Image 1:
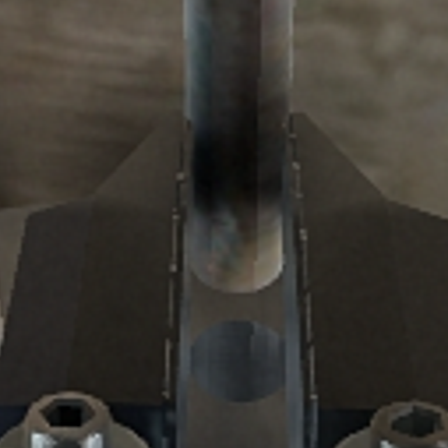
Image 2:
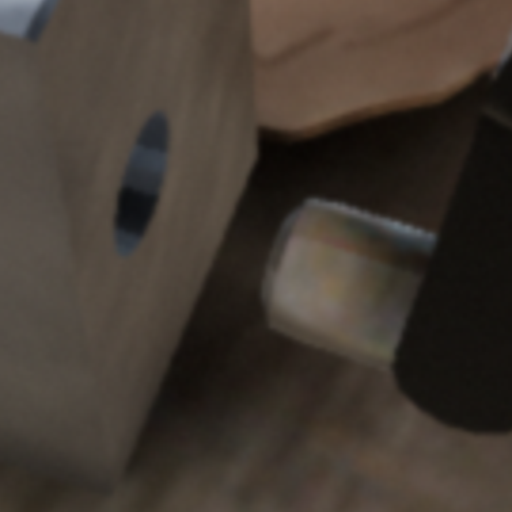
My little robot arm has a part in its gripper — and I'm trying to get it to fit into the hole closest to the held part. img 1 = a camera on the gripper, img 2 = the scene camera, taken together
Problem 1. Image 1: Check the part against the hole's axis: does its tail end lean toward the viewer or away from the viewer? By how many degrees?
away, 5°
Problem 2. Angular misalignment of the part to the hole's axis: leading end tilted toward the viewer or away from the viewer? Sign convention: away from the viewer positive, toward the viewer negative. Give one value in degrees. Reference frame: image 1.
-5
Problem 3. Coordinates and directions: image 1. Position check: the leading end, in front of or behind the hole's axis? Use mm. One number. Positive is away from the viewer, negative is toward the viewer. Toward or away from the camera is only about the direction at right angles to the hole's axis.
+4
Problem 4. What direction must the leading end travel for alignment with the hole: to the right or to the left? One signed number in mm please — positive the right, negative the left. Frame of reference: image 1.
0
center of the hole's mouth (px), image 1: (239, 360)
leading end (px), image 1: (236, 267)
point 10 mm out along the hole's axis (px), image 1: (241, 292)
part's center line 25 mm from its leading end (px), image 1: (239, 59)
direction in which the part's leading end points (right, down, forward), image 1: [0.05, 0.82, 0.58]
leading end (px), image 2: (275, 257)
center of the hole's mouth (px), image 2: (142, 184)
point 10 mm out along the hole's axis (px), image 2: (287, 223)
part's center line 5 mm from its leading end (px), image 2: (348, 282)
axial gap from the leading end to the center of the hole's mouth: 9 mm
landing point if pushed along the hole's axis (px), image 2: (144, 220)
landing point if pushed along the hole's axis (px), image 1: (235, 330)
